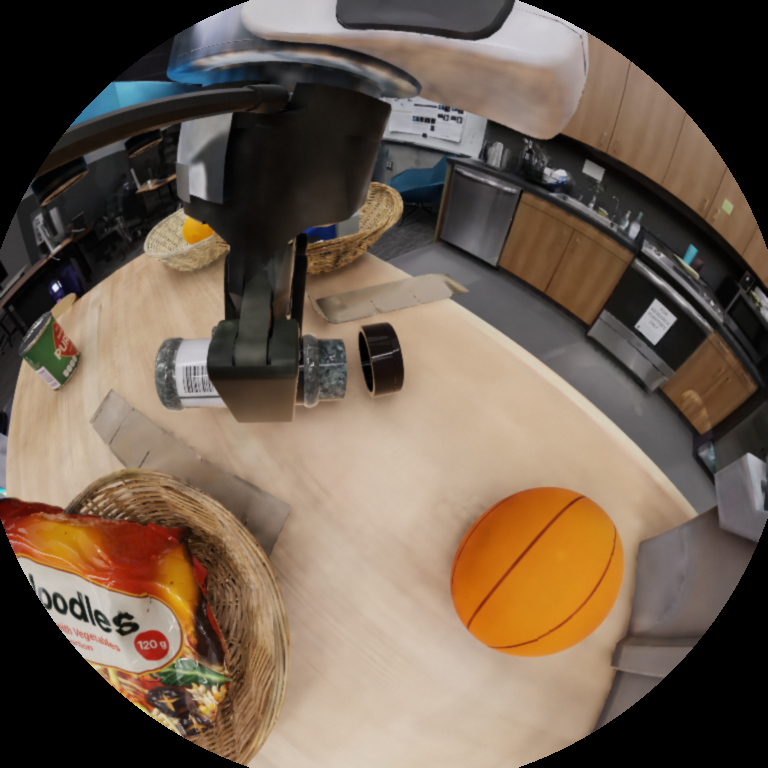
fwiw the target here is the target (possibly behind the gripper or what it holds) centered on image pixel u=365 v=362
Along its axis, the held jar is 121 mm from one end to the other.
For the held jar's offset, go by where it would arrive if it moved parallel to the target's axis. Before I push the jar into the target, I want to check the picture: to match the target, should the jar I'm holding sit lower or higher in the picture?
higher

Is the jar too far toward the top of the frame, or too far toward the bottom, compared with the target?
Too far toward the bottom

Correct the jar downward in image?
No

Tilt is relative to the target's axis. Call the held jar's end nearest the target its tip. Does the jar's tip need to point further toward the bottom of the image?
No

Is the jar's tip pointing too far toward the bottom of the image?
Yes

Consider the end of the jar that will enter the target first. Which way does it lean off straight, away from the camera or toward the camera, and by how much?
Away from the camera, 7°

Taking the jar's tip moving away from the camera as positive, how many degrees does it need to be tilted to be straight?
-7°
